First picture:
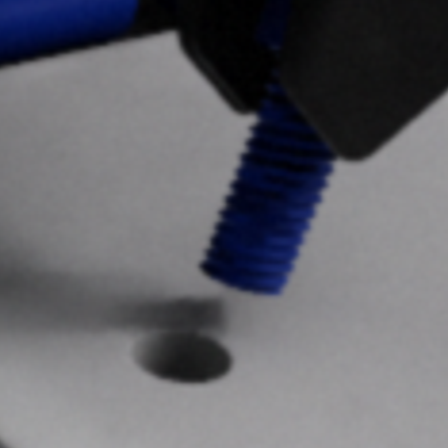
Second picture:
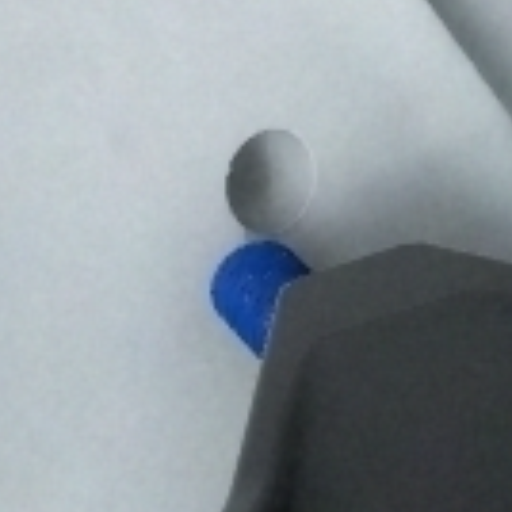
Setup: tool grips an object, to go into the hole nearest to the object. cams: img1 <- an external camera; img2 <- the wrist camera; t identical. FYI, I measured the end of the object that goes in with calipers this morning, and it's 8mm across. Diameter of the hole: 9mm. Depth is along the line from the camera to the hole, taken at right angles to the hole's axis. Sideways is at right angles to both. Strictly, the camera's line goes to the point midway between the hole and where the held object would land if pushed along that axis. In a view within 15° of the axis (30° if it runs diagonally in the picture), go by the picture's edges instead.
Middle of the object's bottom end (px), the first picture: [240, 280]
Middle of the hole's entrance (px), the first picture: [180, 354]
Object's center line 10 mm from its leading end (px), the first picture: [281, 175]
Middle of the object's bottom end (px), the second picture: [253, 281]
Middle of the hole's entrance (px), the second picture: [271, 181]
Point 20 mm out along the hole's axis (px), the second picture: [412, 223]
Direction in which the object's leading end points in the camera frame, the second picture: [-0.46, -0.36, 0.81]
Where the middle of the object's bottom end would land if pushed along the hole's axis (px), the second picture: [225, 270]
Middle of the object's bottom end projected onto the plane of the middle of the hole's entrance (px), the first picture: [229, 320]

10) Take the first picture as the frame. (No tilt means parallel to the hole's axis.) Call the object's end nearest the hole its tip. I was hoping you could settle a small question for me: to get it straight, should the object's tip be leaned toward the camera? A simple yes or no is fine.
No

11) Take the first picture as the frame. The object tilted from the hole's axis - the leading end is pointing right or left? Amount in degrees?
6° left

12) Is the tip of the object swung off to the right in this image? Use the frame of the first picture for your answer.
No.

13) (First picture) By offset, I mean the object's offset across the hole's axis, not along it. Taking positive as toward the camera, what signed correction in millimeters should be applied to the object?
+7.9 mm

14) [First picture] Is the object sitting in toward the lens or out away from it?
out

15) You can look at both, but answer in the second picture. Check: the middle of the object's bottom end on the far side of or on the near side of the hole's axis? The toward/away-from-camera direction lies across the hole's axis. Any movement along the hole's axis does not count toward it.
Near side

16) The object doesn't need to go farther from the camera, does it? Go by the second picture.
Yes, it does.
